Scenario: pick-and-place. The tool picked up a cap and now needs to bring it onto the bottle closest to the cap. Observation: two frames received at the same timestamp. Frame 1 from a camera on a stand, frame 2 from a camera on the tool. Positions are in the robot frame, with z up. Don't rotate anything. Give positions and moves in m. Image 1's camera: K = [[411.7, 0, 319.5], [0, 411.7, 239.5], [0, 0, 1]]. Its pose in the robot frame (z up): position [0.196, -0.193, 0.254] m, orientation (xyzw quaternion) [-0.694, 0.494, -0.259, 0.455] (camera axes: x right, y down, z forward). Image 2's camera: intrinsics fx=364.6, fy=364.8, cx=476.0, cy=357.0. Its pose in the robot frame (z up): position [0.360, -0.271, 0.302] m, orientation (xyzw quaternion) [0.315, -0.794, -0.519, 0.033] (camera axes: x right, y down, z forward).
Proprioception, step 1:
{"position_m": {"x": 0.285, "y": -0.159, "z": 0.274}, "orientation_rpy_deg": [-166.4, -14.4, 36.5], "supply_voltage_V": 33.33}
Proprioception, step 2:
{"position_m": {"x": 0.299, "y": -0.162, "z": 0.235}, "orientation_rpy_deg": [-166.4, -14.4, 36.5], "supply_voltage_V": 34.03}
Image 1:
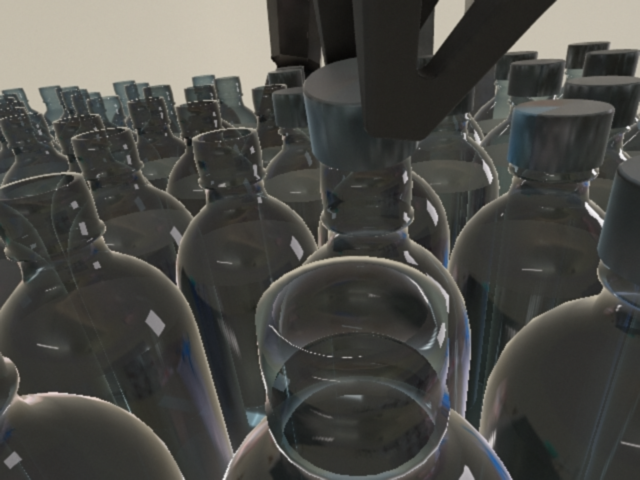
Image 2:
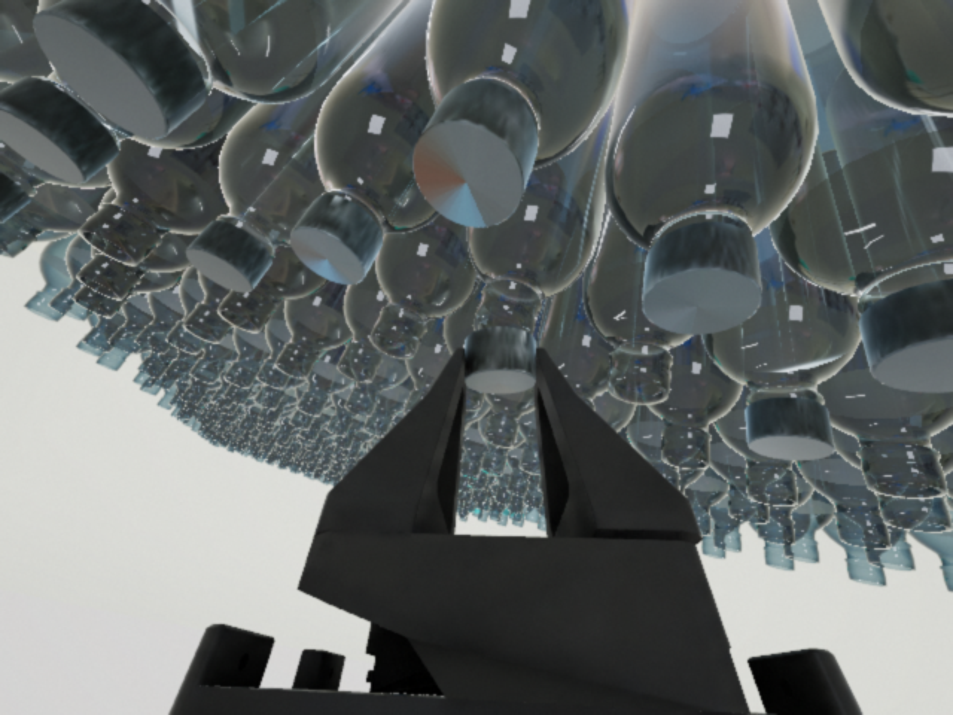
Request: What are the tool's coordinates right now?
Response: {"x": 0.299, "y": -0.162, "z": 0.235}

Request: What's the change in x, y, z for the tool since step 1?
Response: {"x": 0.014, "y": -0.003, "z": -0.039}

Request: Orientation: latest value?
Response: [-166.4, -14.4, 36.5]

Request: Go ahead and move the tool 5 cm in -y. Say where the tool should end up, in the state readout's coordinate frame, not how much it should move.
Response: {"x": 0.299, "y": -0.212, "z": 0.235}
